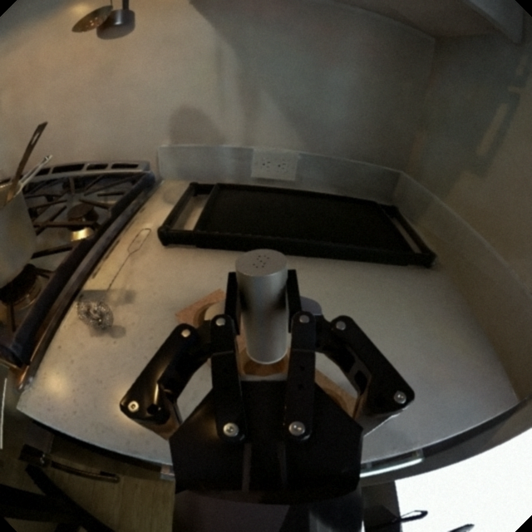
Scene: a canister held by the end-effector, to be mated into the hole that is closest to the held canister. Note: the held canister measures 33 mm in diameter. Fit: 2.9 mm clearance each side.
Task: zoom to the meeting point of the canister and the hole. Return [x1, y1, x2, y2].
[170, 220, 370, 420]
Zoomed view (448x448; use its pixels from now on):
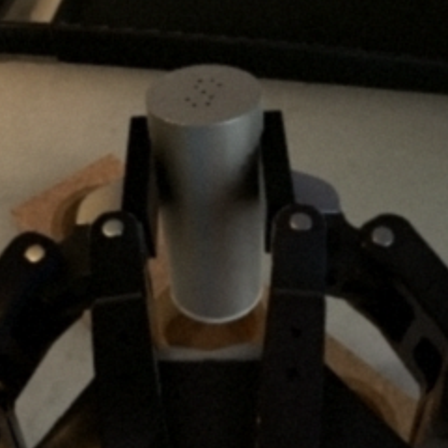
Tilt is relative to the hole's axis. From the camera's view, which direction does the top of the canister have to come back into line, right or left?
Right
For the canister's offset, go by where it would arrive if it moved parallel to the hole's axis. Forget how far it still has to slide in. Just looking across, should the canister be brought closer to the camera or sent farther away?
farther away
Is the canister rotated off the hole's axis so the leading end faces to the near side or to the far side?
near side
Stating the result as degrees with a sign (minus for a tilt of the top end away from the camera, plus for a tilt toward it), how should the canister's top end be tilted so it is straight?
+7°
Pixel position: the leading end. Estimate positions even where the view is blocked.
(216, 286)
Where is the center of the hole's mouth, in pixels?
(209, 322)
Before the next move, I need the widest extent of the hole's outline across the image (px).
96
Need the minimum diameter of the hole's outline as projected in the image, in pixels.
82
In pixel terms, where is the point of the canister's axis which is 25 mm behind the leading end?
(213, 237)
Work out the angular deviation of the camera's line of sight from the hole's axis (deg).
29
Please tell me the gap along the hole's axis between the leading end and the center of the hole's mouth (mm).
32.2
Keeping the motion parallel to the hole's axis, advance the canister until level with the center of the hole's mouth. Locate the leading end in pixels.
(208, 327)
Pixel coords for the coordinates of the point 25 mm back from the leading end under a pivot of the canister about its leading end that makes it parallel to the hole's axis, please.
(224, 245)
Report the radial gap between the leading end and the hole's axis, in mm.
2.3
